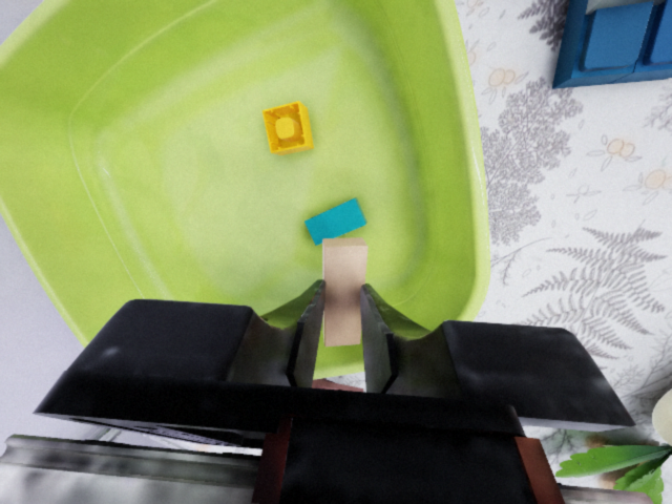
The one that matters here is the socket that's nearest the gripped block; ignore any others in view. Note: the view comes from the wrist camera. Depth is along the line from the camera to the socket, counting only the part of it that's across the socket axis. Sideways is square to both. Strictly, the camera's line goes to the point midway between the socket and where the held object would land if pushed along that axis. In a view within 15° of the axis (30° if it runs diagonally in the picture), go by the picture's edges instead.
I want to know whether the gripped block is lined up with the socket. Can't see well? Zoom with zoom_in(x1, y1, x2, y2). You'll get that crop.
zoom_in(220, 170, 460, 410)
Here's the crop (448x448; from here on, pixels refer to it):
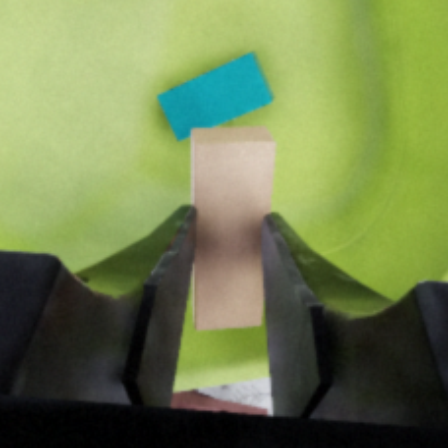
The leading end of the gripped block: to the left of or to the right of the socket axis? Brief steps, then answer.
Leading end at (225, 315), socket at (202, 424)
Gap along the axis ≈ 79.6 mm
Pushed straight in, it lands at (187, 412)
Its miss has a component of 18.7 px left
Scale that way ≈ 2.12 px/mm
Offset = 18.7 / 2.12 = 8.8 mm
=> left
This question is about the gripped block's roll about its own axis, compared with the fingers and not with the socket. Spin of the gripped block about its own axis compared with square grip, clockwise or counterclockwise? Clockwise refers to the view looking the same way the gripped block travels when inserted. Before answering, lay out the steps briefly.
Across its leading end, its midline runs from (193, 317) to (258, 312)
Square in the fingers, that would run from (193, 313) to (258, 316)
So it's rolled about 10° counterclockwise
=> counterclockwise
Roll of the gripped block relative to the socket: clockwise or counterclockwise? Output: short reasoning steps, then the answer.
Across its leading end, its midline runs from (193, 317) to (258, 312)
Matched to the socket, that would run from (193, 313) to (258, 316)
So it's rolled about 9° counterclockwise
=> counterclockwise
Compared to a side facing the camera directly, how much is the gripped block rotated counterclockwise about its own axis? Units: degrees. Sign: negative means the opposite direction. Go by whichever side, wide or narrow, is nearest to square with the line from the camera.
9
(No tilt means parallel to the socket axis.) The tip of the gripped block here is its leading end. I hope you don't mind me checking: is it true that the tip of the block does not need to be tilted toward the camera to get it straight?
Yes
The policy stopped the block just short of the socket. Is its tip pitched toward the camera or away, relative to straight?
Its tip is pitched toward the camera.
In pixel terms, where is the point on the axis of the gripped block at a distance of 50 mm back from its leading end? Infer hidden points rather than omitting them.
(230, 202)
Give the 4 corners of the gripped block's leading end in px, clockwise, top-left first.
(191, 303), (254, 299), (262, 327), (194, 332)
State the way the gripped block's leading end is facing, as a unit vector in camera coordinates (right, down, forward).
[-0.02, 0.91, 0.41]
